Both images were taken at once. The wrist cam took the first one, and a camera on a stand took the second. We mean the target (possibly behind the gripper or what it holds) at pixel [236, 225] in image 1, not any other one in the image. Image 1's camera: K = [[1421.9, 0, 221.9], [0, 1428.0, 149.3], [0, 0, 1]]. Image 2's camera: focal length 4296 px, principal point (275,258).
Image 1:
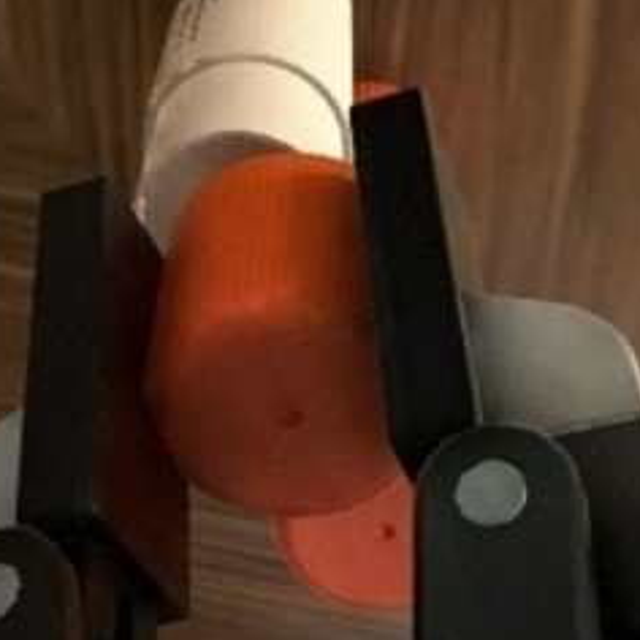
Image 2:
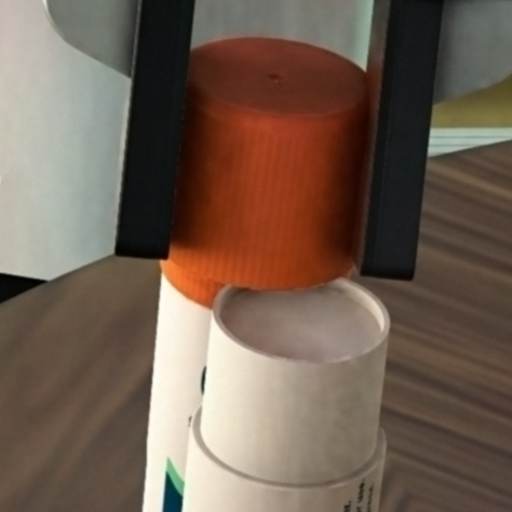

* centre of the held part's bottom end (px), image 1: (296,262)
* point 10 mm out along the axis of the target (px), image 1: (230,272)
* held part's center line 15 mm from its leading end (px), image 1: (291,352)
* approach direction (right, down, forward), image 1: [0.07, -0.45, 0.89]
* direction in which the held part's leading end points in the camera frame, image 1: [0.08, -0.52, 0.85]
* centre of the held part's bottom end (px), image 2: (254,242)
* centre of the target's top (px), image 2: (301,314)
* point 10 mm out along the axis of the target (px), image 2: (308,250)
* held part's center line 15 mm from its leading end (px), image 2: (268,141)
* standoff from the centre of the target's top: 10.2 mm
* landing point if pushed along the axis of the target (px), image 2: (247,307)
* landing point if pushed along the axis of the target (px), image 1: (298,214)
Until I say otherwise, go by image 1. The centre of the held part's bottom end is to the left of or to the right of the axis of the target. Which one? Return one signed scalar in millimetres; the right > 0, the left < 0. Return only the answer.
6.9
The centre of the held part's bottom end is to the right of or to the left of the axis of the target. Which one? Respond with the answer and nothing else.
right
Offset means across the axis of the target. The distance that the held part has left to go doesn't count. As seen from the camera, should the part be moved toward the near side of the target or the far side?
far
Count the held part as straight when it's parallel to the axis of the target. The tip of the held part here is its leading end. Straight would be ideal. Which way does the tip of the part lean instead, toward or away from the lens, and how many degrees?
Toward the lens, 4°
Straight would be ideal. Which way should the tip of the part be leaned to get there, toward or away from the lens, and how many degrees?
Away from the lens, 4°
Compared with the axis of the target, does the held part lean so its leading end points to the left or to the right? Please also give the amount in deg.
0°
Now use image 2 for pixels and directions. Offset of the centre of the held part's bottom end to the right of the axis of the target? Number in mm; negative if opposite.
-7.2
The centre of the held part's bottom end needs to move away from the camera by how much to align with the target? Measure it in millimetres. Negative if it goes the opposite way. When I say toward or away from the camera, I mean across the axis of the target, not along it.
-0.3
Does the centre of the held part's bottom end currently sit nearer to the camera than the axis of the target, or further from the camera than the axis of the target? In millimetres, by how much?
0.3 mm further
